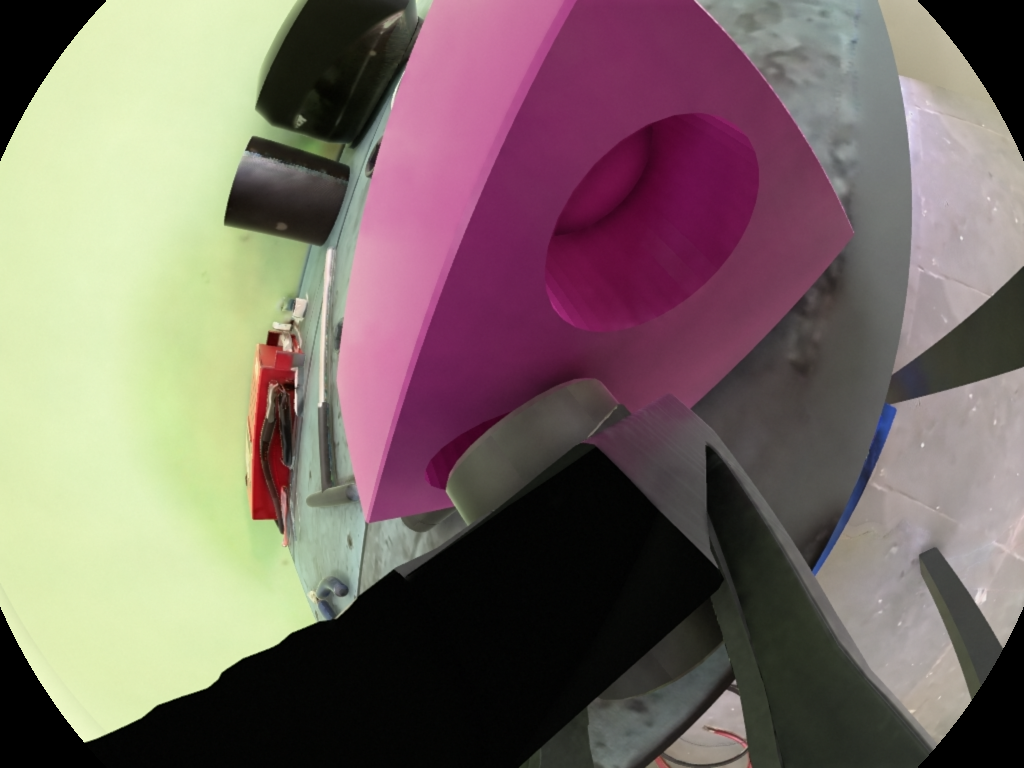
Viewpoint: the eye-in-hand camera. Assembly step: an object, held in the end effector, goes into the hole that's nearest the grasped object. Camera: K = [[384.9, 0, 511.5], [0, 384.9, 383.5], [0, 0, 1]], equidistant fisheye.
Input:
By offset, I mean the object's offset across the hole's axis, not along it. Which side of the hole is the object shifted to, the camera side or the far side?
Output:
The camera side, 13 mm.
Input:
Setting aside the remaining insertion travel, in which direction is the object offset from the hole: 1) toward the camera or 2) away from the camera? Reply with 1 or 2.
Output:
1
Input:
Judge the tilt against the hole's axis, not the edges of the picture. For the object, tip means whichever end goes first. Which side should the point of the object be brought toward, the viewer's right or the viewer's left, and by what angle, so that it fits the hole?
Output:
The viewer's right, 10.9°
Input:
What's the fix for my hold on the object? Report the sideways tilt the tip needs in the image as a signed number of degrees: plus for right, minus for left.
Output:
10.9°
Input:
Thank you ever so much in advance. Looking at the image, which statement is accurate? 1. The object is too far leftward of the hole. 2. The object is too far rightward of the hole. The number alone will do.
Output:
2
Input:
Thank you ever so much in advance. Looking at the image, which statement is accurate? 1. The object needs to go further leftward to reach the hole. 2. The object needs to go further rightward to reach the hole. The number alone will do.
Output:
1
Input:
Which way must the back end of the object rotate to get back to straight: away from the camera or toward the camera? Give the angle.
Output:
Toward the camera, 6.6°
